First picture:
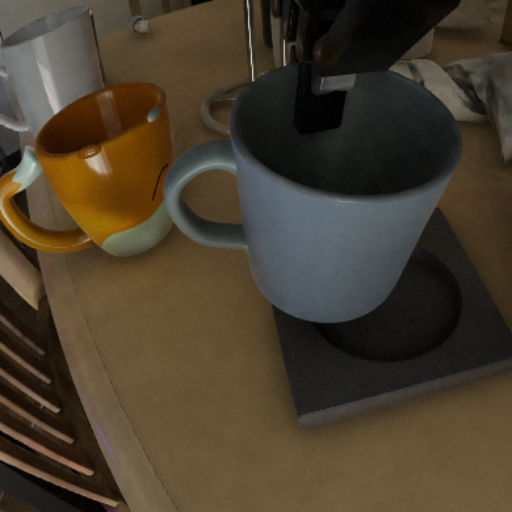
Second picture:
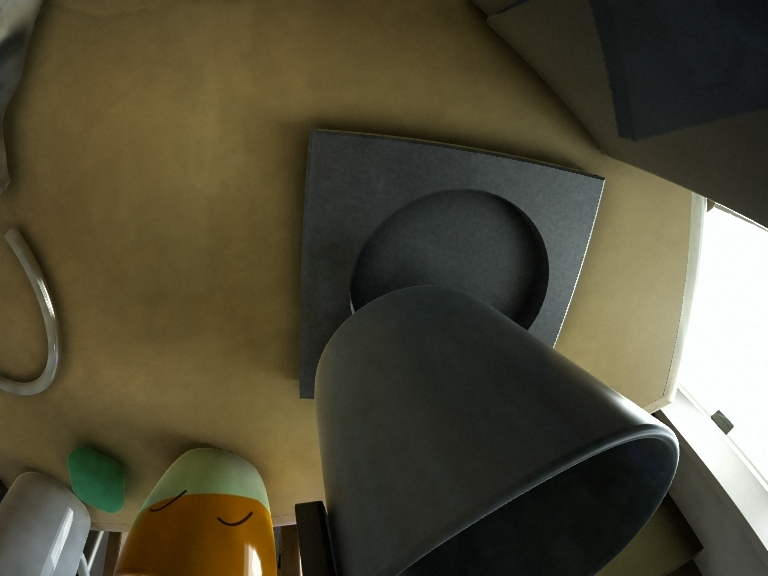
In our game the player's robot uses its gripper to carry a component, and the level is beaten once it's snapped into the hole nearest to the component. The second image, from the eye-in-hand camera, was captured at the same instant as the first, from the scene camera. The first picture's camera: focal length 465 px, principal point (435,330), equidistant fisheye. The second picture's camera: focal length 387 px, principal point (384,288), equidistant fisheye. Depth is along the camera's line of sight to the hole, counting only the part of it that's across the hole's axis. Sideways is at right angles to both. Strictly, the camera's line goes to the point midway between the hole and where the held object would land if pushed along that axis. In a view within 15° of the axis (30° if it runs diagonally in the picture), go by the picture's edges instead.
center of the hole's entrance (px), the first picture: (384,293)
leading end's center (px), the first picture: (324,257)
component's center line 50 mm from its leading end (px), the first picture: (336,187)
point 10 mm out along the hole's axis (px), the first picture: (385,281)
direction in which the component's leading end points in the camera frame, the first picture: [-0.28, 0.47, 0.84]
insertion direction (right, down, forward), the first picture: [-0.14, 0.57, 0.81]
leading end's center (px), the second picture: (415,378)
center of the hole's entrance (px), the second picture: (455,292)
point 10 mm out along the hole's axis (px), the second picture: (462,303)
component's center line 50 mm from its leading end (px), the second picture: (470,468)
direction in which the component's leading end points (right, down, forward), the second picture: [-0.26, -0.35, 0.90]
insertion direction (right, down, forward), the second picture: [-0.10, -0.44, 0.89]
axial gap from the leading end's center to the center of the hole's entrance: 2.0 cm
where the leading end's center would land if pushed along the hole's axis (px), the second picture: (407,348)
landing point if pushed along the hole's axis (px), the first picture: (326,283)
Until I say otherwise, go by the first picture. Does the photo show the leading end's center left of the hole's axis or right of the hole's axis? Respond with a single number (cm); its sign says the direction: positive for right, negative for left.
-3.1
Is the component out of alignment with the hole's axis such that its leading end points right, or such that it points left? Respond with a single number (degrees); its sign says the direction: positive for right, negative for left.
-8
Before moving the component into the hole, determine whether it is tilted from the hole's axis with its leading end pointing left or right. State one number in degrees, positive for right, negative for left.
-8
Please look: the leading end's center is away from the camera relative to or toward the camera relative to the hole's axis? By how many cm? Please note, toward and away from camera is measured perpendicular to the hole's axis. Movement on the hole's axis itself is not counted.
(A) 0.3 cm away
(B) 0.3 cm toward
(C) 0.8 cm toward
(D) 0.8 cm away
D
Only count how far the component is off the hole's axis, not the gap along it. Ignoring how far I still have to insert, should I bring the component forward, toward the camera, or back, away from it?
I should bring it forward.
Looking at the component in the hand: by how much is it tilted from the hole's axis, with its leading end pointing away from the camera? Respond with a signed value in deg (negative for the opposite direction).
7
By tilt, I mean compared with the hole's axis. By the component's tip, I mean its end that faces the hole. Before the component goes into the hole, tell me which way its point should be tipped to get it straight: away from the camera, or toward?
Toward
